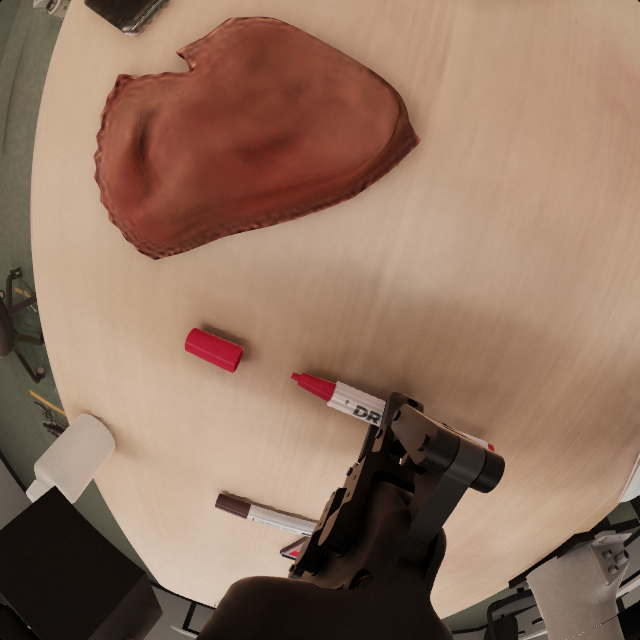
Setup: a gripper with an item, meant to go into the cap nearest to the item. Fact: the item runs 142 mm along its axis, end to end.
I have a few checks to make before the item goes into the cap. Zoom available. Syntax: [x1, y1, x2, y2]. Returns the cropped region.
[210, 280, 340, 410]
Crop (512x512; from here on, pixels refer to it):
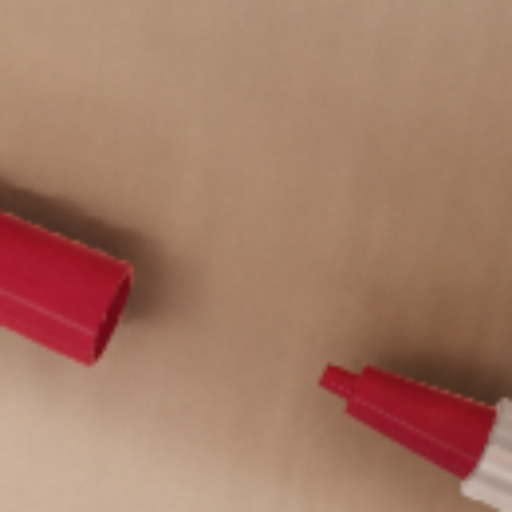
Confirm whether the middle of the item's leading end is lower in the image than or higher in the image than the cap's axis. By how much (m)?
higher, 0.0042 m
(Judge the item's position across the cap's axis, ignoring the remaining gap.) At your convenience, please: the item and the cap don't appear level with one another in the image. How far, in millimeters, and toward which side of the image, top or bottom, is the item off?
Toward the top, 4.2 mm
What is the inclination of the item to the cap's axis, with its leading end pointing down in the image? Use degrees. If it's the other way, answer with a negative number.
-2.9
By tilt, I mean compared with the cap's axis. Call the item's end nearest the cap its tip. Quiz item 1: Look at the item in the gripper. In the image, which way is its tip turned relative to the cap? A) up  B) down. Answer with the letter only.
A
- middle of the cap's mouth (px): [112, 316]
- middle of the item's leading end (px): [323, 373]
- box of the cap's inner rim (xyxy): [92, 272, 131, 361]
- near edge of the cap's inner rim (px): [105, 314]
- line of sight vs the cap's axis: 81.7°
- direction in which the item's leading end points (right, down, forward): [-0.91, -0.41, 0.02]
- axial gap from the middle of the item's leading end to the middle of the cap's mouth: 0.0321 m
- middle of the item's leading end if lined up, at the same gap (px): [312, 399]
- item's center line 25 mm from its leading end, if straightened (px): [479, 435]
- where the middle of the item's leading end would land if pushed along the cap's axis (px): [122, 290]
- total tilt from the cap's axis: 4.6°
